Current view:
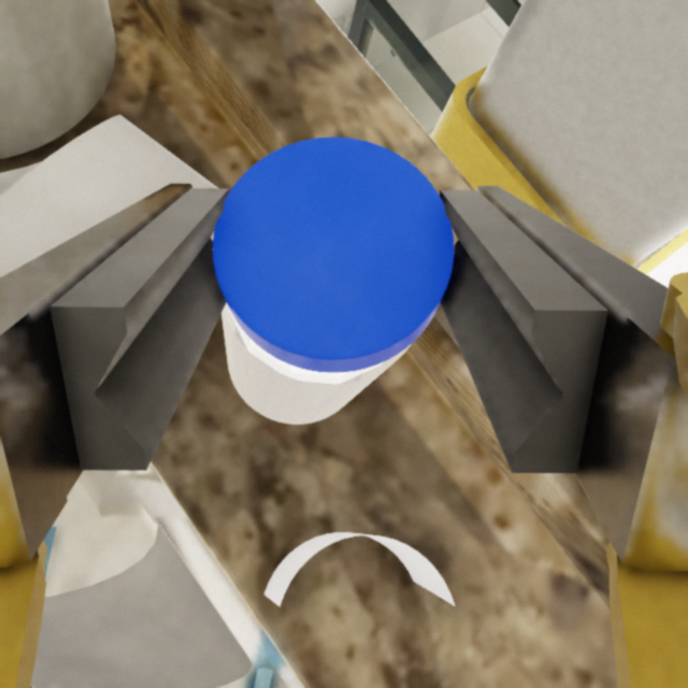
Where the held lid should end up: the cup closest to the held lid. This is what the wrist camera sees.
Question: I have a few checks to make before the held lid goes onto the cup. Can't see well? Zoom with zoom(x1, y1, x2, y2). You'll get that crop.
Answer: zoom(120, 120, 450, 450)
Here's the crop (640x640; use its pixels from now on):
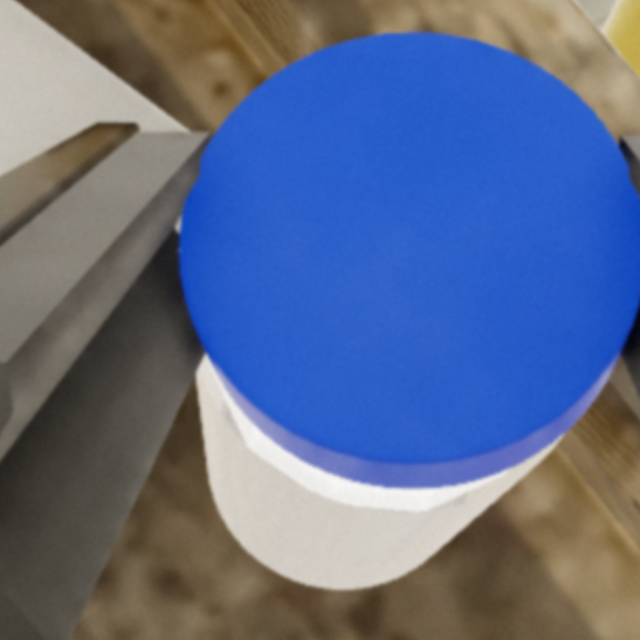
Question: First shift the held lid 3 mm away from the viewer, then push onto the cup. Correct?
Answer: No. That move goes the wrong way. Tilt the held lid's rear end 9 deg to the right and 6 deg away from the viewer, pivoting on its lower end. Shift the held lid 3 mm toward the viewer. Then guide it straight on.
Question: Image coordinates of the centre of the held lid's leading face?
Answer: [414, 276]
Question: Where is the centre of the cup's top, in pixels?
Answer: [395, 320]
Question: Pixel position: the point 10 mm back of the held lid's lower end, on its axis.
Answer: [413, 236]
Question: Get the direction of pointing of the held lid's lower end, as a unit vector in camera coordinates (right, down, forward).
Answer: [-0.01, 0.27, 0.96]
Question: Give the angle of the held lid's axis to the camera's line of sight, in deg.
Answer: 23 deg
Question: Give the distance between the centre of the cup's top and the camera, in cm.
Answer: 13.3 cm
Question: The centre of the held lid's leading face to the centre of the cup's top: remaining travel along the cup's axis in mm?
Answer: 6 mm
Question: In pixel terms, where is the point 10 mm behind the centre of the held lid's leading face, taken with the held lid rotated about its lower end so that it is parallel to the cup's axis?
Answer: [431, 232]
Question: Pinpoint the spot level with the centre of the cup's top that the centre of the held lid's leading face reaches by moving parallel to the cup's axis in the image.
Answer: [405, 299]
